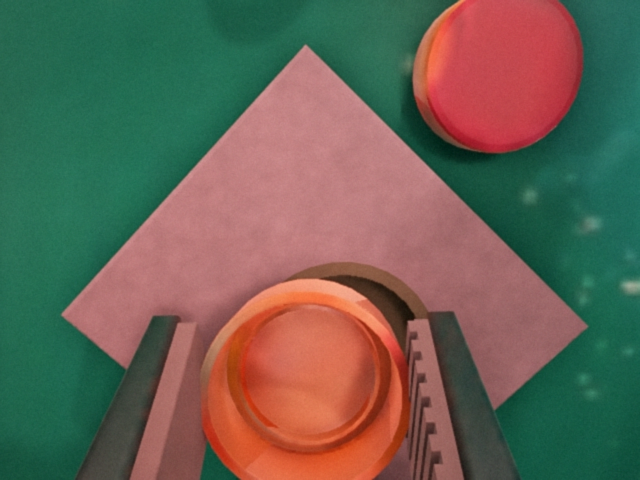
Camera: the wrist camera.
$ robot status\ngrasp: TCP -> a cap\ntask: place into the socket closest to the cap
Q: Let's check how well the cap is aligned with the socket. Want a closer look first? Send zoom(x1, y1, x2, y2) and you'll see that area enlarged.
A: zoom(130, 130, 480, 480)
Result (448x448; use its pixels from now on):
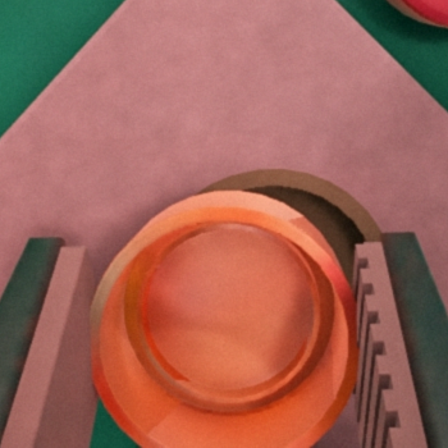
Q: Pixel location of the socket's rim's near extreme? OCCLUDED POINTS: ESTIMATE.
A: [268, 184]
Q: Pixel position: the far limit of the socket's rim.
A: [271, 385]
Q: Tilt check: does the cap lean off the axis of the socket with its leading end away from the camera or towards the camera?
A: away
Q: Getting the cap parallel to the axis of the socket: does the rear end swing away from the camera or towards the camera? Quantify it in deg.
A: away, 9°
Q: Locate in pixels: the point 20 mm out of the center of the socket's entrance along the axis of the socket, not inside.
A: [274, 349]
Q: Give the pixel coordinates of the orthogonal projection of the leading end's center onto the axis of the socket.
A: [273, 331]
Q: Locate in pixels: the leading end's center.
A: [229, 305]
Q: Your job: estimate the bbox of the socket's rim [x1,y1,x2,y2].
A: [164, 186, 376, 384]
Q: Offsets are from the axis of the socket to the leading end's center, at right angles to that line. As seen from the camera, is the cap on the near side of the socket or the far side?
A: near
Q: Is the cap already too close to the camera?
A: Yes
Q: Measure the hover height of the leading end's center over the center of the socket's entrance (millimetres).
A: 15.0 mm
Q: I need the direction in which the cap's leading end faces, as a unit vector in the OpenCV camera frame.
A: [0.00, -0.06, 1.00]
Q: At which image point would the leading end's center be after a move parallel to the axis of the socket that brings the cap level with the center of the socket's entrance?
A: [231, 264]
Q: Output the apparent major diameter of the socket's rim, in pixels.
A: 214 px
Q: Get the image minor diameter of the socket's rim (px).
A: 198 px
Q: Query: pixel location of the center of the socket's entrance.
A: [269, 288]
